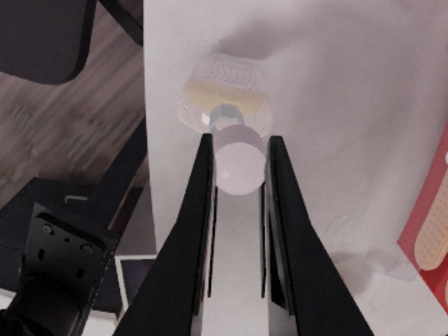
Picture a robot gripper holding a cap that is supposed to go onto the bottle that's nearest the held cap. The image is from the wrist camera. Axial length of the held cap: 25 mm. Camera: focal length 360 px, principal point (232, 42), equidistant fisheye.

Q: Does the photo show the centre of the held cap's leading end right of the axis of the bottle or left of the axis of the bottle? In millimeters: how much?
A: Right, 4 mm
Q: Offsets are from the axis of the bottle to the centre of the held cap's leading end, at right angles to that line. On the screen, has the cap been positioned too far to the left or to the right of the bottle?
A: It has been positioned too far to the right.
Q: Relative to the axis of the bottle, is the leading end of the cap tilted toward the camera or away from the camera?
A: Away
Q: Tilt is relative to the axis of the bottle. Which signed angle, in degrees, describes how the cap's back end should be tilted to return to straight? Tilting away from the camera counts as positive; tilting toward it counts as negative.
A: +8°
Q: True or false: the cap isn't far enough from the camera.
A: False
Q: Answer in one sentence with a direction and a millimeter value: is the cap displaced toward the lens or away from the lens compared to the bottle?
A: It is displaced 2 mm away from the lens.
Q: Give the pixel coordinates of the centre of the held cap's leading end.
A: (237, 150)
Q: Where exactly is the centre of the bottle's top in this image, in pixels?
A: (225, 134)
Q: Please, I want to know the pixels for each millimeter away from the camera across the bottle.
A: 2.2
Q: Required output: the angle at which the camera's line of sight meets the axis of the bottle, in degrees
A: 21°
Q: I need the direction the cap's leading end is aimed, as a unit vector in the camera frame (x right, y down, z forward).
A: [-0.01, 0.01, 1.00]
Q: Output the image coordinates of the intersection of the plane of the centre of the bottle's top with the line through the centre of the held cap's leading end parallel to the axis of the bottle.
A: (236, 139)
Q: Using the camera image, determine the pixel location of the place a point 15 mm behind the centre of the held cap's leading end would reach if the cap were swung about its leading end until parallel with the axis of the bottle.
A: (238, 167)
